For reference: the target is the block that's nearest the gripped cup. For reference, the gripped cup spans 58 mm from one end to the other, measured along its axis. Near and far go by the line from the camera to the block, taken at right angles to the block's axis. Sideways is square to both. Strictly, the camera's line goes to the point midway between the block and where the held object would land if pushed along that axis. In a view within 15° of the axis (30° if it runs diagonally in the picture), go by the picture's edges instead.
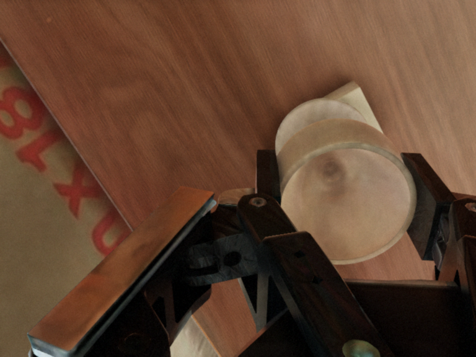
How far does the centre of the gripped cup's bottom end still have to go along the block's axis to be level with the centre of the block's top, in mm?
4 mm
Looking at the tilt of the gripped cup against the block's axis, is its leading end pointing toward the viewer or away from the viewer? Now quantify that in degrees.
2.2 degrees toward
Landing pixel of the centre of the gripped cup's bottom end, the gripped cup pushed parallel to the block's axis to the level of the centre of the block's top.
[320, 139]
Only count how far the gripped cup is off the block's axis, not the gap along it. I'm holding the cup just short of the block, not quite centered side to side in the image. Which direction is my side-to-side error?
Leftward.
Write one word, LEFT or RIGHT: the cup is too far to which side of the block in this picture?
LEFT
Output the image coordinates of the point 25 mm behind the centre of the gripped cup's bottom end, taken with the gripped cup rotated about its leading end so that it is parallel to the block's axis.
[331, 163]
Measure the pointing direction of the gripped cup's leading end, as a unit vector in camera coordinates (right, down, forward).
[0.04, -0.45, 0.89]
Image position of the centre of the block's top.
[344, 131]
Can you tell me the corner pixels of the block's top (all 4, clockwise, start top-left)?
[299, 120], [360, 86], [388, 141], [329, 172]
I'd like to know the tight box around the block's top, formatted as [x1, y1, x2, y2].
[299, 86, 388, 172]
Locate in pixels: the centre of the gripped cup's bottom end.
[321, 142]
